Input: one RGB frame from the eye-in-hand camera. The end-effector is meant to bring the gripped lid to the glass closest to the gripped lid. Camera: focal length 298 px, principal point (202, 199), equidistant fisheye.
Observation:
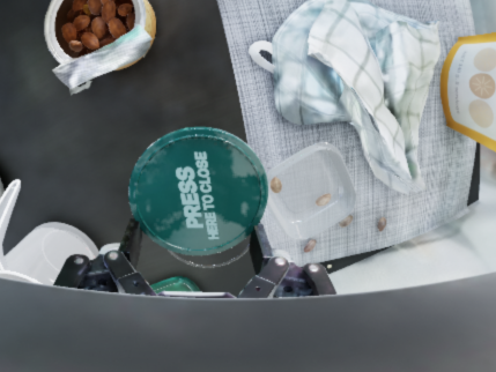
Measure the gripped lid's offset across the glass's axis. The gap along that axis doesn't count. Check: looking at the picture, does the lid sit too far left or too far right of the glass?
Too far left
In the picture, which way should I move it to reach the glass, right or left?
right
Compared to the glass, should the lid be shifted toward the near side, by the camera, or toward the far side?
Toward the far side, 30 mm.
